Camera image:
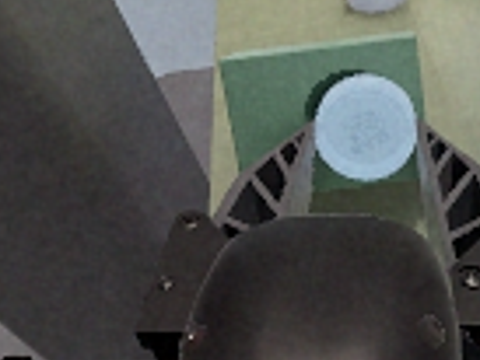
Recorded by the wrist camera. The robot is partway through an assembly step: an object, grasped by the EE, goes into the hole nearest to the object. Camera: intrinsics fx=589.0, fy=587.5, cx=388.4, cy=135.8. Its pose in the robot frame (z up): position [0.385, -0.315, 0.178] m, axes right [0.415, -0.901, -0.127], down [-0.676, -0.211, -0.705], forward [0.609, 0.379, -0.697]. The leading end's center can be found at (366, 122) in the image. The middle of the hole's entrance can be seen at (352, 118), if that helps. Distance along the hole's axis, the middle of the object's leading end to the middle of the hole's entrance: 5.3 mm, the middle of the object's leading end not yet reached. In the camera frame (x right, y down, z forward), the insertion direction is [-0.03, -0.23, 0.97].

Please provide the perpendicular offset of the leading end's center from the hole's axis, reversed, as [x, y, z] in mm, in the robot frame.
[-2.0, 4.4, 0.9]

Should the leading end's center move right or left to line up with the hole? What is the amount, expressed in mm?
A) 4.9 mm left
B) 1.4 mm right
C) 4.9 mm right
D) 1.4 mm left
A

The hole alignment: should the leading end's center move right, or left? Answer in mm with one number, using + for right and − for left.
-4.9

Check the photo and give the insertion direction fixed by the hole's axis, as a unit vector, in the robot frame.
[0.74, 0.44, -0.51]

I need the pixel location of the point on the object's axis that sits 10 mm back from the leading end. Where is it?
(365, 131)

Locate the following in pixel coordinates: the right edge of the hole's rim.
(401, 118)

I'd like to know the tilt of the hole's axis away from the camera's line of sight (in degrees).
12°

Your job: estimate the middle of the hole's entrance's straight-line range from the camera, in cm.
20.1 cm

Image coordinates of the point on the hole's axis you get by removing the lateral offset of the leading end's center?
(351, 122)

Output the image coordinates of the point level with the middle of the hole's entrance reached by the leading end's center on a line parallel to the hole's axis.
(366, 119)
